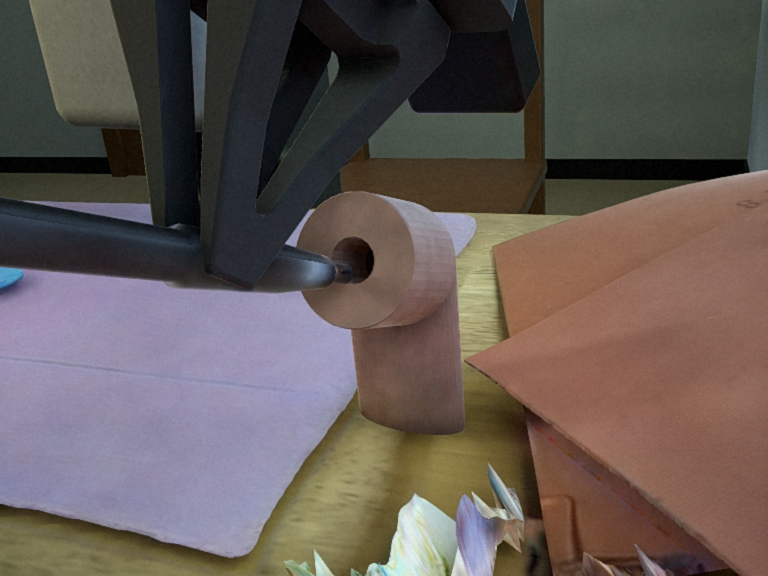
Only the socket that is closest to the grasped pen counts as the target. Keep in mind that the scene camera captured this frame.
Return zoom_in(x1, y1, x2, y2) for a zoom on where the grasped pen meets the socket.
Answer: zoom_in(260, 190, 400, 330)
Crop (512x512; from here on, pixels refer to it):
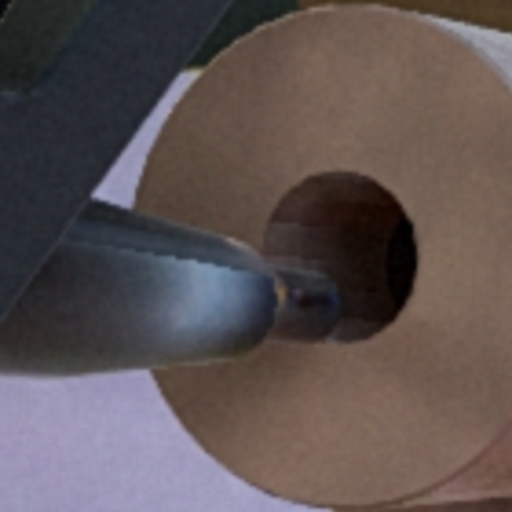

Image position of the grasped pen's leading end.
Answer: [309, 307]

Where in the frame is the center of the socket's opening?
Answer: [338, 257]

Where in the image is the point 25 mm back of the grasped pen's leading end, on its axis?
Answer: [111, 281]

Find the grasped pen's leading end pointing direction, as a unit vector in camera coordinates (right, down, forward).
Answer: [0.49, 0.05, 0.87]

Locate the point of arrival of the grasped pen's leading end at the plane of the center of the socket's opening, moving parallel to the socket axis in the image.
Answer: [325, 308]

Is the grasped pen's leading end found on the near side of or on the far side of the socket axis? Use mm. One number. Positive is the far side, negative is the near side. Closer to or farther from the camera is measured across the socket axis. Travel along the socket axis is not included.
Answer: 1

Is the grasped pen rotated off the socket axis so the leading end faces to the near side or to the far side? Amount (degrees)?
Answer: Near side, 3.1 degrees

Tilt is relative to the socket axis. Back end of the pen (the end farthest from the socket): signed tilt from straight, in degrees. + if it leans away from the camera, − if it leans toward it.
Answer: 3.1°

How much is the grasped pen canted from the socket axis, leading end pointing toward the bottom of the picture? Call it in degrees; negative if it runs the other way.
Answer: 3.0
